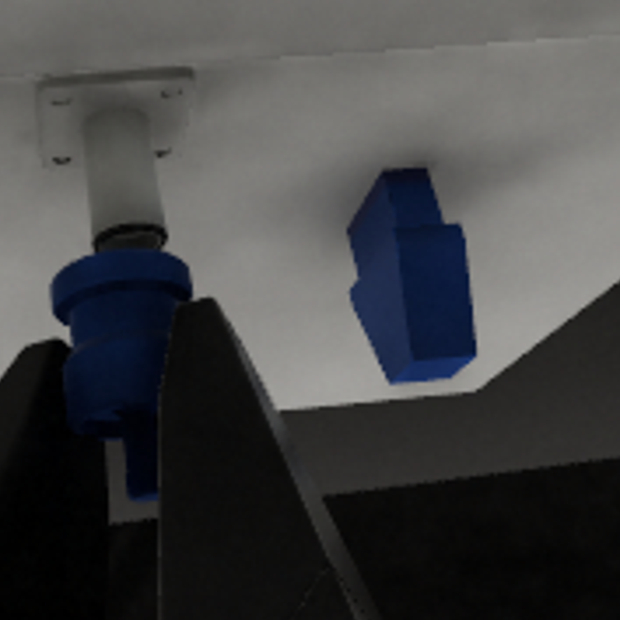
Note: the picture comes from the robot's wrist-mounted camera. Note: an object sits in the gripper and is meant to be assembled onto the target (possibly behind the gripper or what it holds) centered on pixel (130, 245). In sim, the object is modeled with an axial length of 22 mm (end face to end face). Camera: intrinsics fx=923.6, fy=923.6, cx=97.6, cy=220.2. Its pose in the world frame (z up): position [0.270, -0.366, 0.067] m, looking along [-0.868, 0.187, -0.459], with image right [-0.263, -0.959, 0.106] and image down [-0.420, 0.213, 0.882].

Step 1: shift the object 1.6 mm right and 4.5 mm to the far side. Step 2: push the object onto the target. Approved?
Yes. It's already straight, so go ahead.
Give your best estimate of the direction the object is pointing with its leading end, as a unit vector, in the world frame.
[0.00, 0.00, -1.00]
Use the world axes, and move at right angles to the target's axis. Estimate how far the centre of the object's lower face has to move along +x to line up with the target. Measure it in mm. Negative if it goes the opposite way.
-4.7
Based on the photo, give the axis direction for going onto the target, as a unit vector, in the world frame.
[0.00, 0.00, -1.00]
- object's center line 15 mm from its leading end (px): (137, 420)
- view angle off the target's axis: 64°
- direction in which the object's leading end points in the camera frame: [-0.10, -0.88, 0.46]
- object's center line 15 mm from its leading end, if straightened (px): (137, 421)
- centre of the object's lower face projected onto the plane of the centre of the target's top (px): (113, 228)
